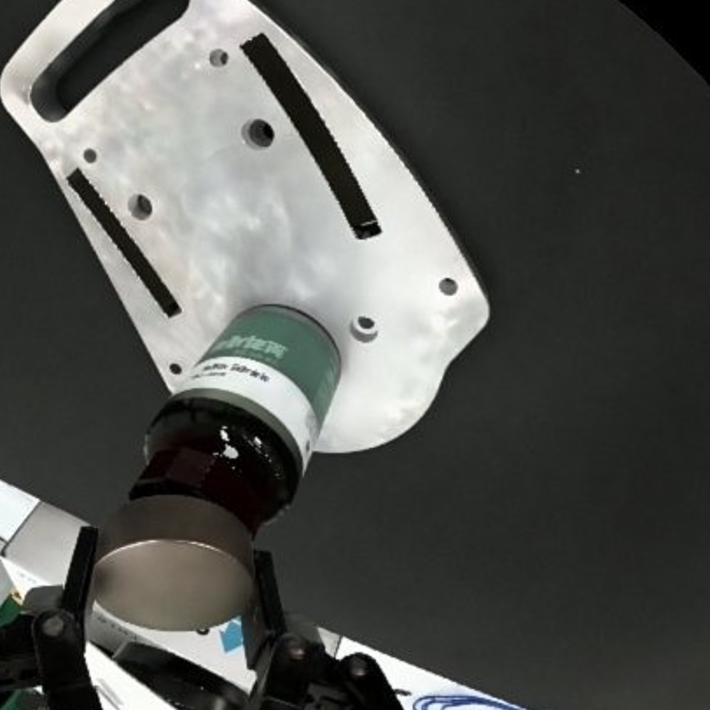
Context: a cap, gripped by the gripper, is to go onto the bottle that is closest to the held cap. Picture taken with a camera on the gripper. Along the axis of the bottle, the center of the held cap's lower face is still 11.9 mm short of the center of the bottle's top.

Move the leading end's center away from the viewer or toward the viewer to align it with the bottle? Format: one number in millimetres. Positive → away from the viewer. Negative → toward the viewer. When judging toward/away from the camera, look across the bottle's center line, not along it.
0.9
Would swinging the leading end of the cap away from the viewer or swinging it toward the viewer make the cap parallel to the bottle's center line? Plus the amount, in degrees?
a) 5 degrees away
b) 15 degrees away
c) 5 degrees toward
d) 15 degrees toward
d
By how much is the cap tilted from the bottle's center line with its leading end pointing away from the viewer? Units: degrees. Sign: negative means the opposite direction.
15
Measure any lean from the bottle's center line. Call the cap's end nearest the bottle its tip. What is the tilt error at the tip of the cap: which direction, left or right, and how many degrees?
Left, 20°
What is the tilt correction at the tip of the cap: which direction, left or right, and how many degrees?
Right, 20°
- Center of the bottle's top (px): (186, 524)
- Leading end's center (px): (173, 549)
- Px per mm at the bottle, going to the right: 2.8
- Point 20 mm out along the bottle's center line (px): (161, 569)
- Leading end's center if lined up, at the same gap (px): (172, 550)
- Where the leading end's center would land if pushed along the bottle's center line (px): (188, 523)
